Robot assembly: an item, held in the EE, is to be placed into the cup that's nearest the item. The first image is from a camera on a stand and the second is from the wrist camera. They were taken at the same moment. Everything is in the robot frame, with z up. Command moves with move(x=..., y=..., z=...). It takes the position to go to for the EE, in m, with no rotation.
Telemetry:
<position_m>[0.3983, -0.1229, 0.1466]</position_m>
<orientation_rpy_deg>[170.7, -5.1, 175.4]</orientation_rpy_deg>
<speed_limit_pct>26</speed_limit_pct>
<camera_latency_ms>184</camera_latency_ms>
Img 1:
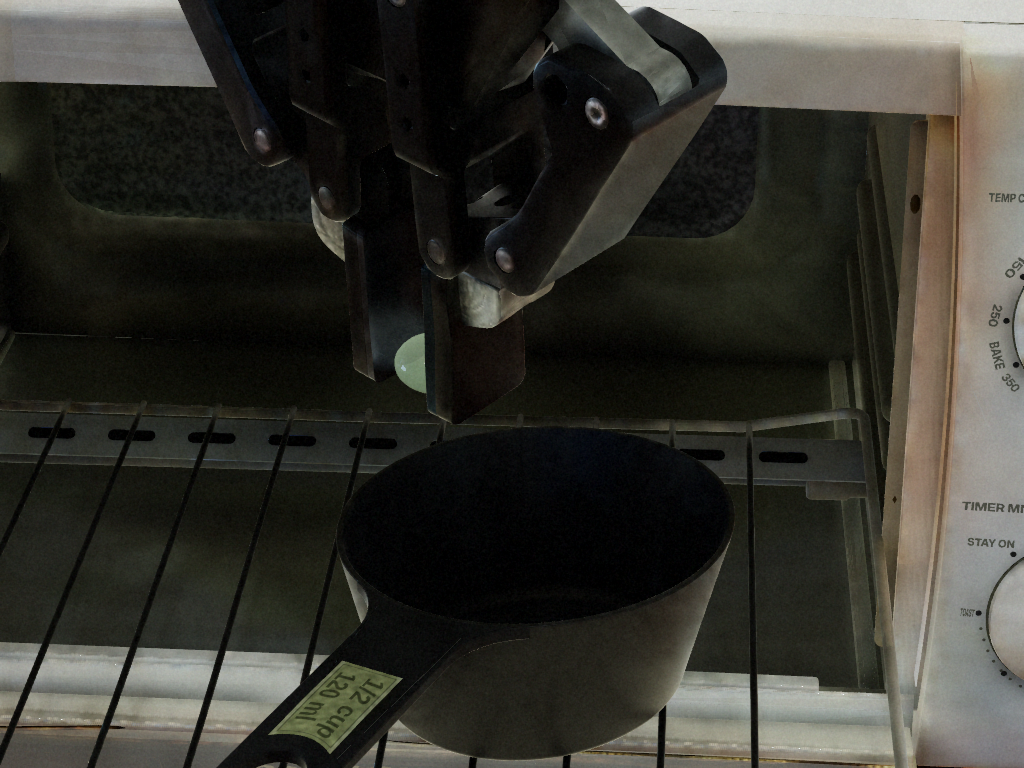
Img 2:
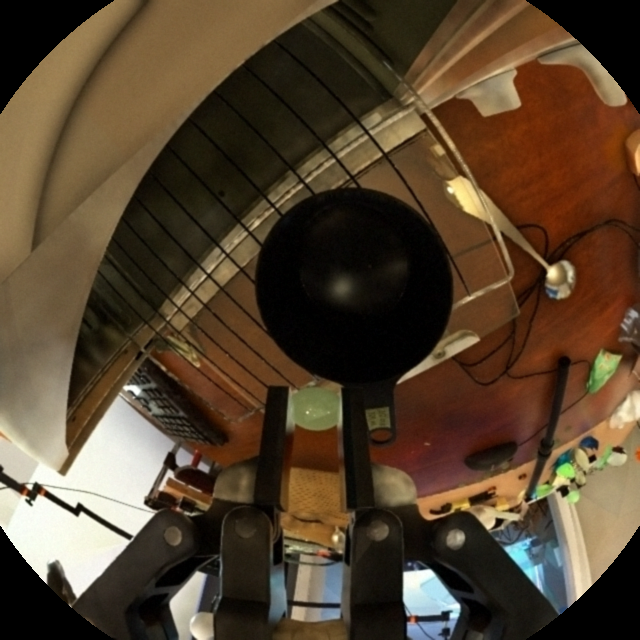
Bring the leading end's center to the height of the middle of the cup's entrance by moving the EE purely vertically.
move(x=0.3983, y=-0.1229, z=0.1114)
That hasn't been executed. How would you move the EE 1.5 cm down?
move(x=0.3983, y=-0.1229, z=0.1316)
